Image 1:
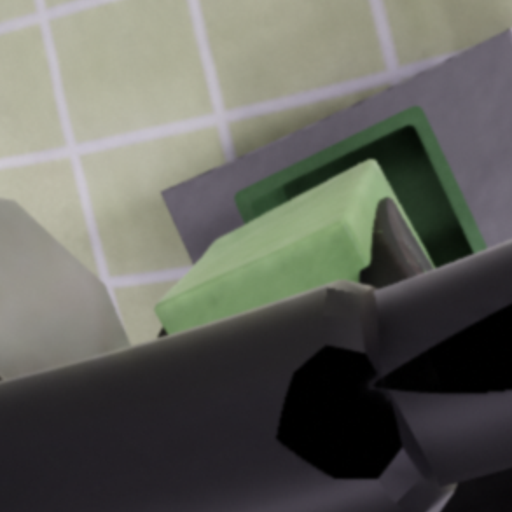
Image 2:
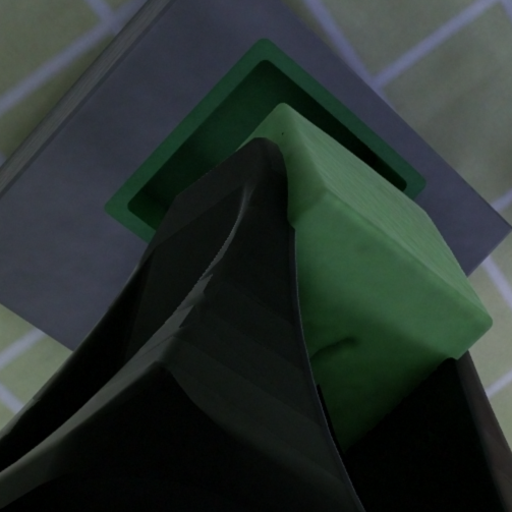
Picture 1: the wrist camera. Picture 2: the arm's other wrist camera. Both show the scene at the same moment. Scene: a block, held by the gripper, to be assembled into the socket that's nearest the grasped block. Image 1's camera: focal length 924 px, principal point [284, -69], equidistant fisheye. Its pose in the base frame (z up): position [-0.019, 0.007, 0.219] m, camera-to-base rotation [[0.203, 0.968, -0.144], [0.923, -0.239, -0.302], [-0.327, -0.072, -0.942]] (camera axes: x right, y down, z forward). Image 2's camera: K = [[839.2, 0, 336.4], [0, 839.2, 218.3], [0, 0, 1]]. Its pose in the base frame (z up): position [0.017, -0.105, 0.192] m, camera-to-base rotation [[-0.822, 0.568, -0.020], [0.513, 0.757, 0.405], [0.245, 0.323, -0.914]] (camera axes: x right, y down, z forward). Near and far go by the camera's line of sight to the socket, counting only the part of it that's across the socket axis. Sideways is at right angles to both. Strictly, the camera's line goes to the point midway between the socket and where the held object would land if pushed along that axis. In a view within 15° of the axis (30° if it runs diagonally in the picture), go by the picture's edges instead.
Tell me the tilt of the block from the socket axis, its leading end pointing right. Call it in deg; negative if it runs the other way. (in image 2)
4
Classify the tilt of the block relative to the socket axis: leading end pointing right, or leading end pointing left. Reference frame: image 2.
Right
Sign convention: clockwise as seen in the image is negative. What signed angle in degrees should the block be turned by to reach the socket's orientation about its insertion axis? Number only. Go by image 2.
-2
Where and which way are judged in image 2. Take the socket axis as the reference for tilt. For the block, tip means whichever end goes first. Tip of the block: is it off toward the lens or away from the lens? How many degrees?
Toward the lens, 5°
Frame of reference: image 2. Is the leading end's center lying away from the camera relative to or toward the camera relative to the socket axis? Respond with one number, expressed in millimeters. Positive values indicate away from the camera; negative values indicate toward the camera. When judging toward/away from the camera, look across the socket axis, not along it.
-0.4
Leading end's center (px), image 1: [334, 278]
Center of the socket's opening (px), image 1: [365, 248]
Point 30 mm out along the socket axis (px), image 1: [324, 290]
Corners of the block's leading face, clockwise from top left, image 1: [209, 236], [374, 156], [463, 317], [297, 388]
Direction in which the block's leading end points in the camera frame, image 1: [0.23, 0.02, 0.97]
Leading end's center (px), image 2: [292, 231]
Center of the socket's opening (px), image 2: [272, 195]
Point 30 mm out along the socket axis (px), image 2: [304, 249]
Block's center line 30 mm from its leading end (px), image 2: [330, 325]
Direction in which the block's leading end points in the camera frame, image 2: [-0.22, -0.43, 0.87]
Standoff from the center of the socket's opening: 21.8 mm
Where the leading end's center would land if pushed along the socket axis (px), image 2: [270, 193]
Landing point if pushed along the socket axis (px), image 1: [364, 249]
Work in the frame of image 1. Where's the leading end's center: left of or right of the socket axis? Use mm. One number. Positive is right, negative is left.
-0.4
